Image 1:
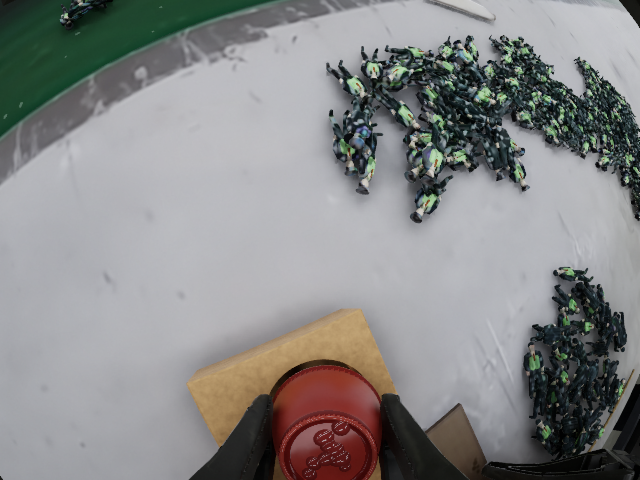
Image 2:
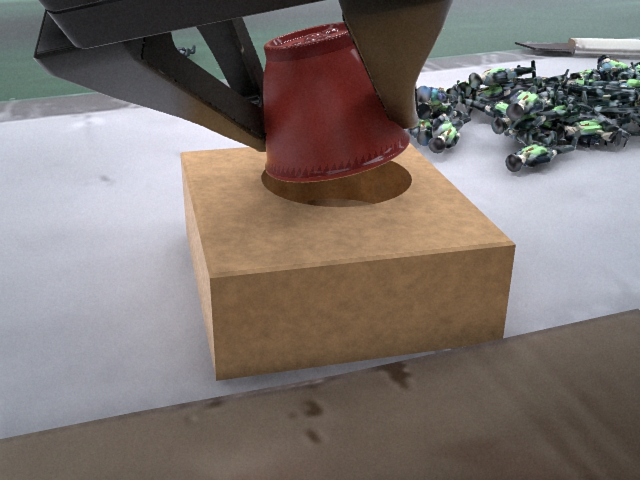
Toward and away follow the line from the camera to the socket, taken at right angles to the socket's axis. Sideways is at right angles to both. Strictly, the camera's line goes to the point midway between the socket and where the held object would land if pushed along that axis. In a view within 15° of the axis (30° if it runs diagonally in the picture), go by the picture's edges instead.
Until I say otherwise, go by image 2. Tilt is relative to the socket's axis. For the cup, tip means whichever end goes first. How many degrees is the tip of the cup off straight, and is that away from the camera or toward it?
2°, toward the camera

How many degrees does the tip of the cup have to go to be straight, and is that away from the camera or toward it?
2°, away from the camera

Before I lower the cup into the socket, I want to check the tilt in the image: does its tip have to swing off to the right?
No
